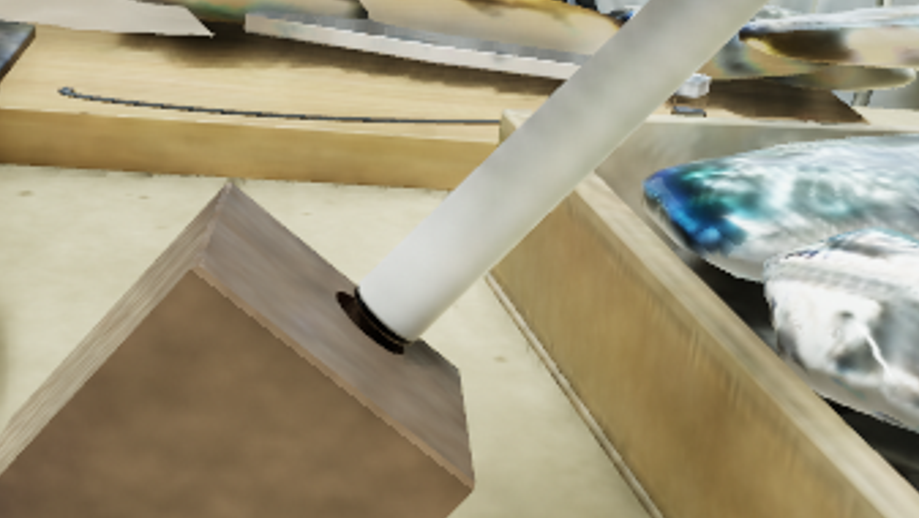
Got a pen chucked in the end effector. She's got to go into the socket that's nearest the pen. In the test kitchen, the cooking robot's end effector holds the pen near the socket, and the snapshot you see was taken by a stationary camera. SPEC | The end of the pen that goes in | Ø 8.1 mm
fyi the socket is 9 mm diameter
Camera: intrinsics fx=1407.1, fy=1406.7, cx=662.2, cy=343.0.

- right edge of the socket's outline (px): [403, 353]
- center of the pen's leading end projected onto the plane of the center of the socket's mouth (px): [374, 325]
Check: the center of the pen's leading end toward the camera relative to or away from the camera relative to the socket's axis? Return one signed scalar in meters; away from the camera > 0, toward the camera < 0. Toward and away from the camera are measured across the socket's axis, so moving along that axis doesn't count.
0.0002
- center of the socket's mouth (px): [370, 322]
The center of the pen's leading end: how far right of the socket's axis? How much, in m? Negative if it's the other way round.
0.0004
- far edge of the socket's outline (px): [378, 314]
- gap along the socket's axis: 0.0008 m
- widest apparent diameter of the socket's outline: 90 px
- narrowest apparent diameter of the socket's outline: 23 px
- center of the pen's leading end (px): [379, 319]
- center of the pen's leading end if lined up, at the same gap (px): [376, 317]
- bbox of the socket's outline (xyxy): [336, 291, 404, 354]
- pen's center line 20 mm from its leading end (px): [520, 182]
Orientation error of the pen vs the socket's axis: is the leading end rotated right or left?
left
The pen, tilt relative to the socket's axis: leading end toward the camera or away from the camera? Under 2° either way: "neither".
neither
